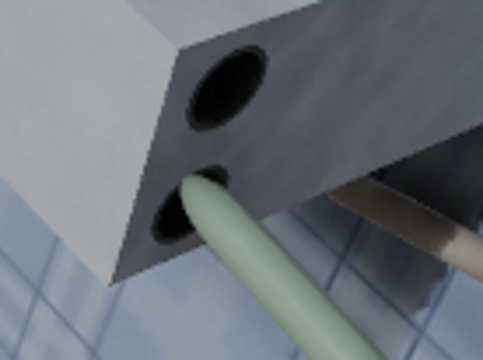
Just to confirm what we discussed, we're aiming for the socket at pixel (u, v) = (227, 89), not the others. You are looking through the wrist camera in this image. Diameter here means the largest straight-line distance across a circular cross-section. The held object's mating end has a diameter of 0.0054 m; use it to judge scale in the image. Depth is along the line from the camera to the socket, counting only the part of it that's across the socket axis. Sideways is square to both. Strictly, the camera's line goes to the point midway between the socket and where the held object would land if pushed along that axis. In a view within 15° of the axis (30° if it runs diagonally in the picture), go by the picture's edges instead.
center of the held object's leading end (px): (185, 178)
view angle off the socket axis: 61°
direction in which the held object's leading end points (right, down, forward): [-0.59, -0.65, 0.48]
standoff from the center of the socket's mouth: 1.5 mm
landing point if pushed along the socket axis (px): (175, 169)
